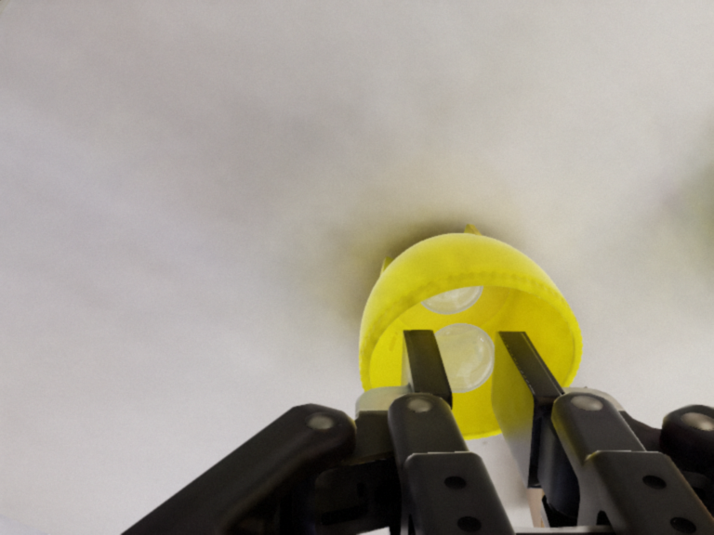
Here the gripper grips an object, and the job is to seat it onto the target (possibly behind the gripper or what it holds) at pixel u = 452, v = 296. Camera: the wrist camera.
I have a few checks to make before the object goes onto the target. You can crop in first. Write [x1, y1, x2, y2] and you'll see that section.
[350, 240, 520, 410]
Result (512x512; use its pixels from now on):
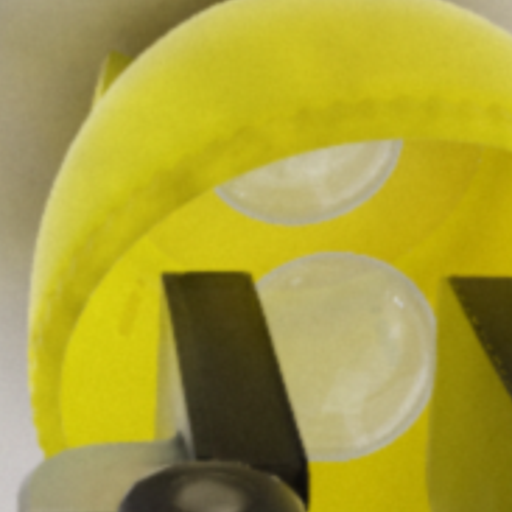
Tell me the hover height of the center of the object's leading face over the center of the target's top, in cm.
2.3 cm
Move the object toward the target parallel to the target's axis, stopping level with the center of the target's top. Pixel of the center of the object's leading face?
[281, 179]
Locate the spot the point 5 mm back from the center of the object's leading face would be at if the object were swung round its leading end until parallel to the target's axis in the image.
[334, 382]
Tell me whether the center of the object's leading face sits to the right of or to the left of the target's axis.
left
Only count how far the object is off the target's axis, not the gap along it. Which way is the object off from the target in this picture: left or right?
left
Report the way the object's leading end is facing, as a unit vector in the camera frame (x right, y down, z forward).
[-0.02, -0.45, 0.89]
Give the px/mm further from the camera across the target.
8.1
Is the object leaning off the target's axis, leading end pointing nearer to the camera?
no
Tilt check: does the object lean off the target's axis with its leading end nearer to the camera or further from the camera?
further
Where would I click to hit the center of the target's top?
[310, 170]
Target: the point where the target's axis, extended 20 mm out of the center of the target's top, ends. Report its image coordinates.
[350, 312]
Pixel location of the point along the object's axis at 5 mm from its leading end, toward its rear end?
[333, 375]
